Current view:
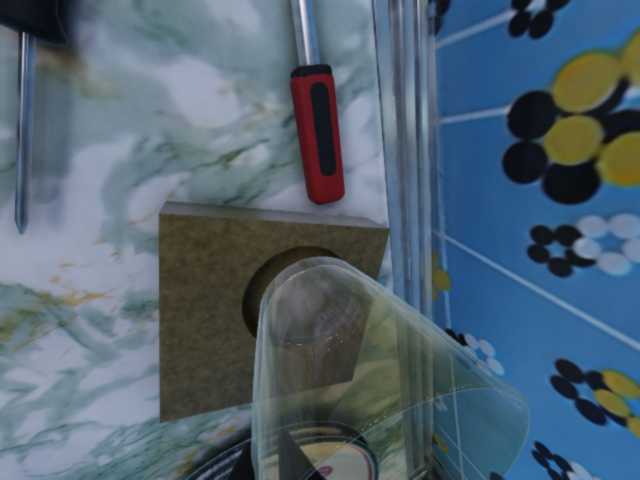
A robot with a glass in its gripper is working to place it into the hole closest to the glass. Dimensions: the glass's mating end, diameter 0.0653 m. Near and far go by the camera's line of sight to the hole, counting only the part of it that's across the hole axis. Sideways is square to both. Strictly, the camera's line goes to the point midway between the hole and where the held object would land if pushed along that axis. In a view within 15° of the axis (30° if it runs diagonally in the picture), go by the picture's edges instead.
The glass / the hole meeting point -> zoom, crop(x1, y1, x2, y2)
crop(240, 150, 570, 480)
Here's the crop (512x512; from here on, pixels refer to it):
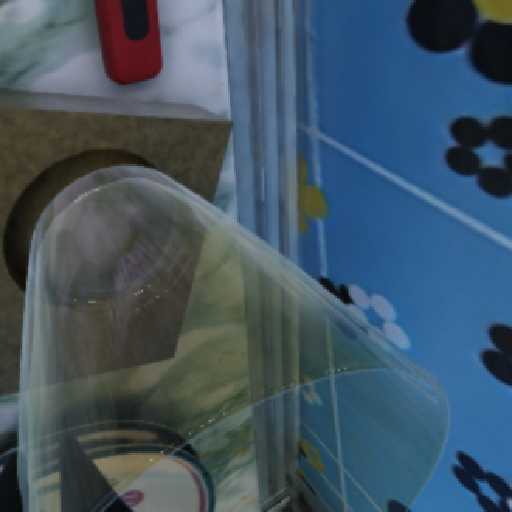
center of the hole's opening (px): (95, 232)
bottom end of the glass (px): (114, 237)
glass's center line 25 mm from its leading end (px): (136, 283)
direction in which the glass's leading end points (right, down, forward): [-0.30, -0.37, 0.88]
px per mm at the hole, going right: 2.7
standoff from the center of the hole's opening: 4.2 mm
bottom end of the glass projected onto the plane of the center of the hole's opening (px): (110, 231)
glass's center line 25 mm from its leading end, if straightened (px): (143, 279)

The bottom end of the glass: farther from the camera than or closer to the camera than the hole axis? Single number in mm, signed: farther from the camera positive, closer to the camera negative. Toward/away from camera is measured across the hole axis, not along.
4.0

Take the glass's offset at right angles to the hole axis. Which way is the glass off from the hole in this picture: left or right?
right

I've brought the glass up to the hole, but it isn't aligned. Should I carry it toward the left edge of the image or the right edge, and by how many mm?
The left edge, 4.9 mm

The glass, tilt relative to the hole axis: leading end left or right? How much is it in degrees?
6 degrees right

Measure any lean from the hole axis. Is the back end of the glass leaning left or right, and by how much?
Left, 6°
